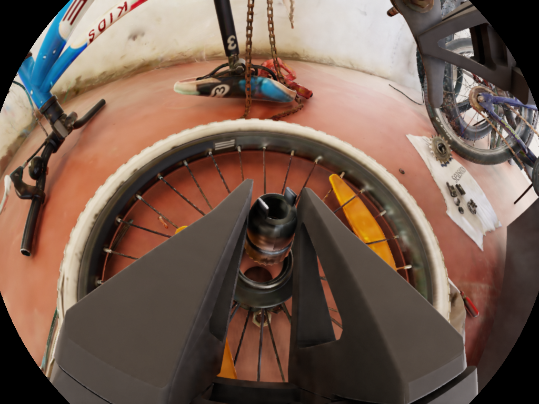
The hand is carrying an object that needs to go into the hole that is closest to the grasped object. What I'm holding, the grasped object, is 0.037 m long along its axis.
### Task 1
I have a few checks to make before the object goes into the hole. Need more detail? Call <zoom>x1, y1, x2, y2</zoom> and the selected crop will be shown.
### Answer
<zoom>170, 150, 330, 310</zoom>
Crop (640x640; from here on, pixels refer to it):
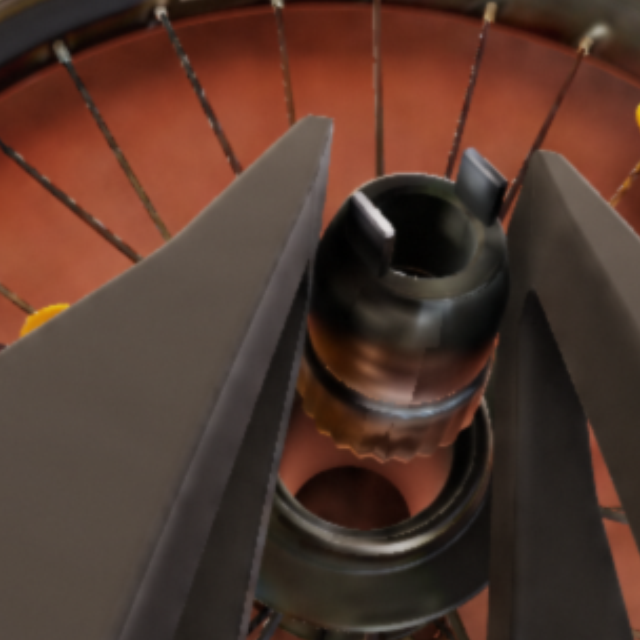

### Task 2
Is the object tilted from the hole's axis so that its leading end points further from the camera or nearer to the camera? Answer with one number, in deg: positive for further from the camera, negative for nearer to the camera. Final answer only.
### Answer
-8

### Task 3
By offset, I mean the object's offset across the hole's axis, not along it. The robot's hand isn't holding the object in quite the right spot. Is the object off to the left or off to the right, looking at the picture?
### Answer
It's off to the right.
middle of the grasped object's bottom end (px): (386, 388)
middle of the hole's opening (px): (365, 428)
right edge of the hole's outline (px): (478, 448)
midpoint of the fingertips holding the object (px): (424, 177)
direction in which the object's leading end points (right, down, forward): [-0.13, 0.69, 0.72]
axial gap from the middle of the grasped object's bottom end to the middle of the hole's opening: 16.7 mm
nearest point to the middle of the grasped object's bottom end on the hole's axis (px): (373, 385)
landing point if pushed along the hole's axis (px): (377, 431)
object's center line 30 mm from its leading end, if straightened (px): (411, 268)
